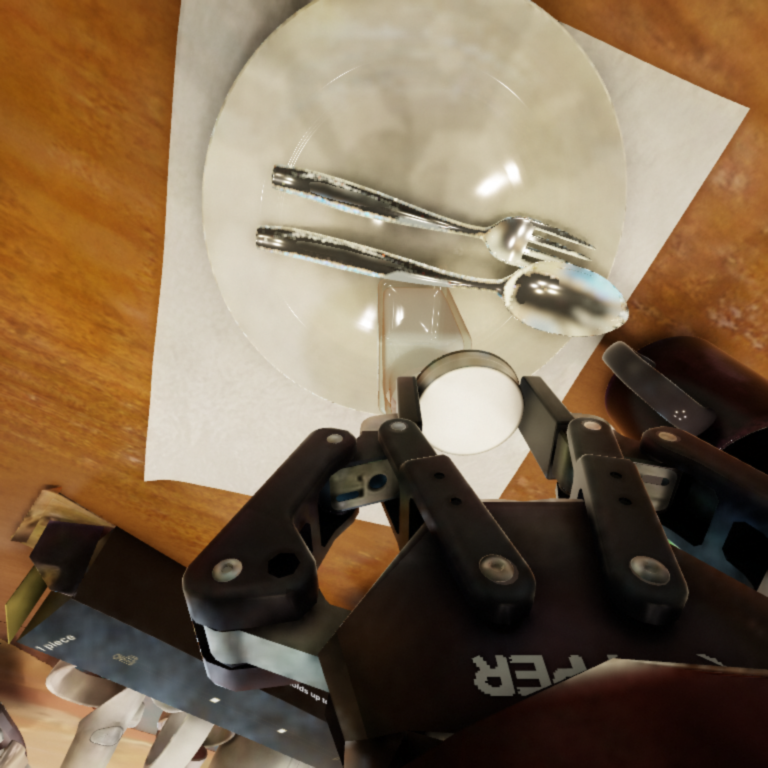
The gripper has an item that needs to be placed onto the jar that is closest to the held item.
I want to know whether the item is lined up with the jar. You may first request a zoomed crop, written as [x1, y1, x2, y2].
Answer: [330, 280, 580, 530]
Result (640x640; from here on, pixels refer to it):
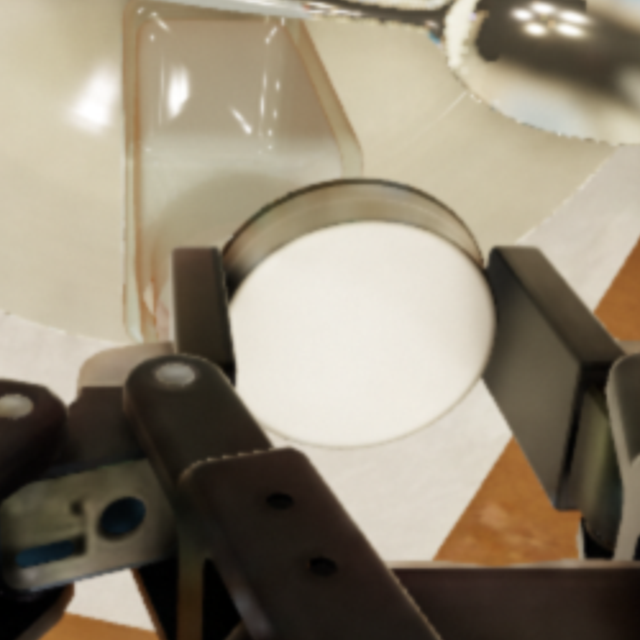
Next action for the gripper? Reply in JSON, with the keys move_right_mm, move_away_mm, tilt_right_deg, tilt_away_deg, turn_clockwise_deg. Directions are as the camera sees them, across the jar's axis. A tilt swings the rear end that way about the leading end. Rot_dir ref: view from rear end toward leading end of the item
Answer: {"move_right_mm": -14.6, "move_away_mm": 3.4, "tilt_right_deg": 0, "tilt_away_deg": 0, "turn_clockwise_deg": 0}
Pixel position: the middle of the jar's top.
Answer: (253, 318)
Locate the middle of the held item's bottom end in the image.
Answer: (343, 301)
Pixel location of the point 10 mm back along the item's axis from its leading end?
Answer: (355, 337)
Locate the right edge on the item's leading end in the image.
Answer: (484, 267)
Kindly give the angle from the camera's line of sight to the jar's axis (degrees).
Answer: 34
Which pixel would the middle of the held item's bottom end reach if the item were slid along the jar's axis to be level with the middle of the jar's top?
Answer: (336, 280)
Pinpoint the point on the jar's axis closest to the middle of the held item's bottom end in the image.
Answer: (257, 340)
